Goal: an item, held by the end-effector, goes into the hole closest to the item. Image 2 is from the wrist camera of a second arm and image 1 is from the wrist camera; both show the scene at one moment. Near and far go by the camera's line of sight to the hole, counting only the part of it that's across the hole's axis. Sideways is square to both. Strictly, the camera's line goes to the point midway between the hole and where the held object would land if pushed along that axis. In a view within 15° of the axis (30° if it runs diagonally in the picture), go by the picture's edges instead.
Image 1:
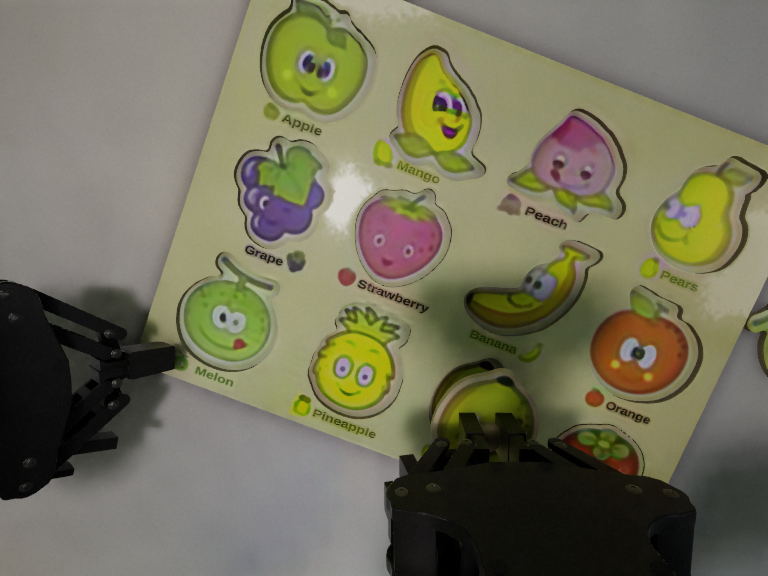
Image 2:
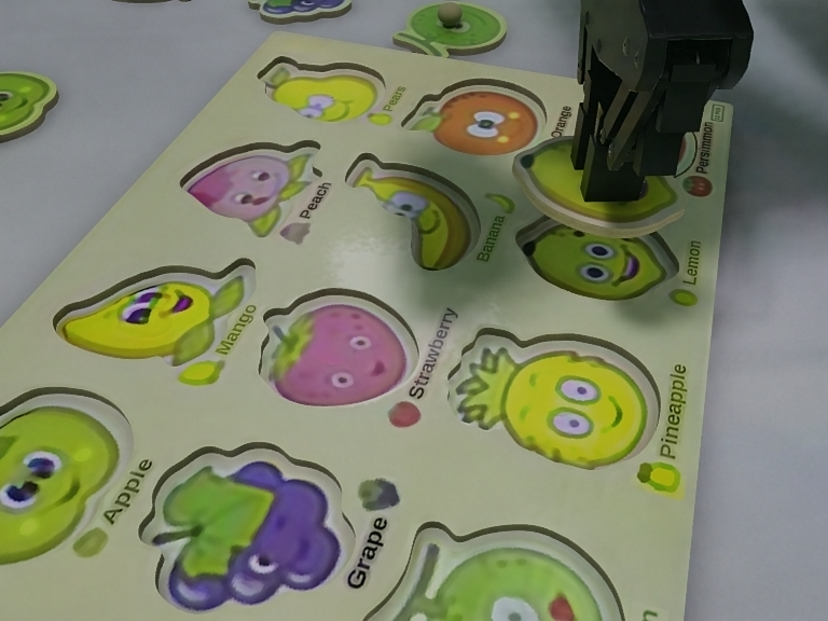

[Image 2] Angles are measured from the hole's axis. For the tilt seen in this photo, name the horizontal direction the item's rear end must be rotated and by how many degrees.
Left, 5°
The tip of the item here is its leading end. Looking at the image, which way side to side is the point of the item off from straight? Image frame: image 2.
Left
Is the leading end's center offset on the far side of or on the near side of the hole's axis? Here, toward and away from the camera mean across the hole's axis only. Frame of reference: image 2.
Near side
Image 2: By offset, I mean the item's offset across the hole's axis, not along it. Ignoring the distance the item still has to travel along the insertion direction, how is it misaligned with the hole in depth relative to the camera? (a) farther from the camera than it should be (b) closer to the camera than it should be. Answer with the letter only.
b
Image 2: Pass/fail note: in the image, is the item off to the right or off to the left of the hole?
Off to the left
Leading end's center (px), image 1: (483, 424)
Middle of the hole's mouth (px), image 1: (475, 409)
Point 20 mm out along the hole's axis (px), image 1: (484, 425)
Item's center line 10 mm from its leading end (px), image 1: (488, 435)
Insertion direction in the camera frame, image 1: [0.01, -0.10, 0.99]
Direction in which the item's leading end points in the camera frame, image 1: [0.02, -0.19, 0.98]
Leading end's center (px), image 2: (597, 188)
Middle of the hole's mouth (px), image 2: (596, 250)
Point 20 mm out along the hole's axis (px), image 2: (605, 206)
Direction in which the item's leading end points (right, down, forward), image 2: [-0.08, 0.68, 0.73]
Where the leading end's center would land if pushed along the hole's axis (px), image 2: (583, 256)
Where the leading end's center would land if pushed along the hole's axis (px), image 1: (470, 399)
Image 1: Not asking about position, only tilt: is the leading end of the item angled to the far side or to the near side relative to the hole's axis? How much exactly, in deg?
Near side, 4°
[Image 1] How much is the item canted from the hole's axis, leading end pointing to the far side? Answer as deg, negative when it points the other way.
-4
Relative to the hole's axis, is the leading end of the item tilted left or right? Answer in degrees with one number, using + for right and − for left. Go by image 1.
3
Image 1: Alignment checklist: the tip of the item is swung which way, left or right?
right
